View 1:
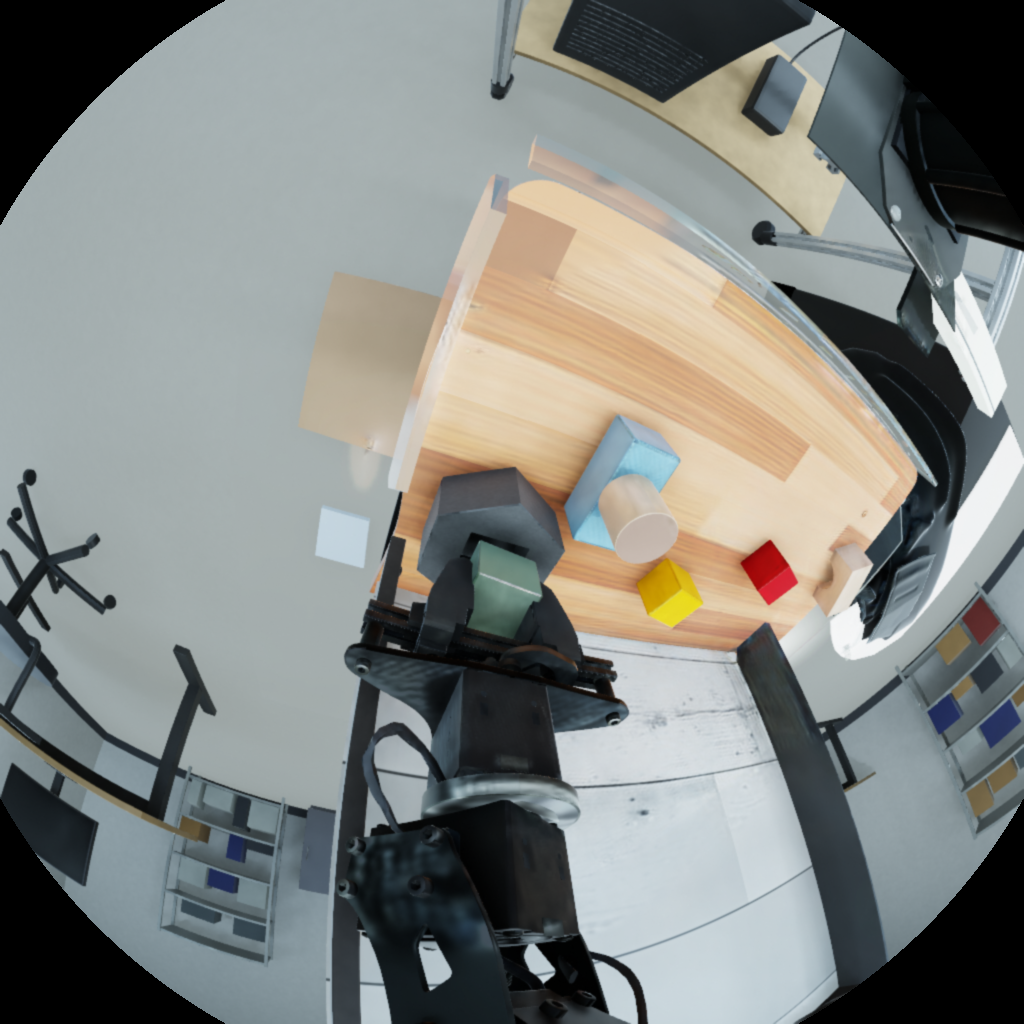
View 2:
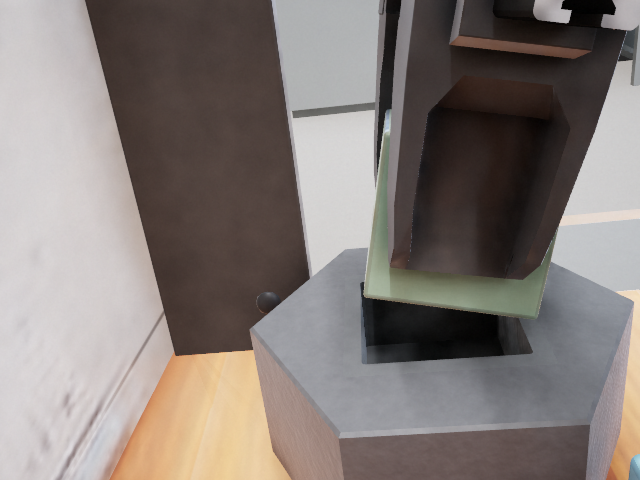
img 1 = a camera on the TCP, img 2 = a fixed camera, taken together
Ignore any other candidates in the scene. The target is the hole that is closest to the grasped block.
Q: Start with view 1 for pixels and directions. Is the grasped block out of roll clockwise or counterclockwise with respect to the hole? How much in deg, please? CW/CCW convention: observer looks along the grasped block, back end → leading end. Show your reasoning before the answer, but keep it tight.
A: Across its leading end, its midline runs from (467, 564) to (522, 585)
Matched to the hole, that would run from (466, 565) to (523, 583)
So it's rolled about 3° clockwise
Final answer: 3° clockwise

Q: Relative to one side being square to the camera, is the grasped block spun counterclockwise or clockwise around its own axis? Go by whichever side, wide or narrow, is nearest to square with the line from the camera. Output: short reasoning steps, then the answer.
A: Across its leading end, its midline runs from (467, 564) to (522, 585)
Square to the camera, that would run from (464, 575) to (525, 573)
So it's rolled about 26° clockwise
Final answer: clockwise

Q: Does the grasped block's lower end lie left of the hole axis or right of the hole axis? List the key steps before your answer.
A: Leading end at (495, 574), hole at (489, 562)
Gap along the axis ≈ 9.3 mm
Pushed straight in, it lands at (494, 561)
Its miss has a component of 4.9 px right
Scale that way ≈ 2.01 px/mm
Offset = 4.9 / 2.01 = 2.4 mm
Final answer: right

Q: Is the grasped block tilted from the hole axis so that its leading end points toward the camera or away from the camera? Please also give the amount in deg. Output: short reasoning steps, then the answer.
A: Leading end at (495, 574)
20 mm back along its center line: (496, 599)
If it were straight, that would be at (496, 606)
The difference has a component of 6.6 px toward the camera
At about 1.46 px/mm, that's 6.6 / 1.46 = 4.5 mm
Its back end leans asin(4.5 / 20) = 13° that way, so its leading end points away from the camera
Final answer: 13° away

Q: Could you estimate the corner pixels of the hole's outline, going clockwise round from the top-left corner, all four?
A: (471, 532), (530, 548), (506, 588), (451, 574)

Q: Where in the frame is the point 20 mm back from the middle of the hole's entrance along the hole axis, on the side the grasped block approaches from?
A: (490, 592)

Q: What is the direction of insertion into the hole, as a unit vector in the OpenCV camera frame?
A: [-0.07, -0.60, 0.80]

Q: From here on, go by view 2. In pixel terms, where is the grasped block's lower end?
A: (442, 277)

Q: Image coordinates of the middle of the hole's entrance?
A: (436, 313)

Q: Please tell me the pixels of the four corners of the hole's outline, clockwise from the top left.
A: (360, 281), (498, 271), (533, 353), (361, 364)

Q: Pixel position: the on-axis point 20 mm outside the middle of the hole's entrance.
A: (432, 221)

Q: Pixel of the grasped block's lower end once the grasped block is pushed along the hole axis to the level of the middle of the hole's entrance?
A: (444, 318)

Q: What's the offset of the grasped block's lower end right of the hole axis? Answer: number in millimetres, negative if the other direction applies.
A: 1.5

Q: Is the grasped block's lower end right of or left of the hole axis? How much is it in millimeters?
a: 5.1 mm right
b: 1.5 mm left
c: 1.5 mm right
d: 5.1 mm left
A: c
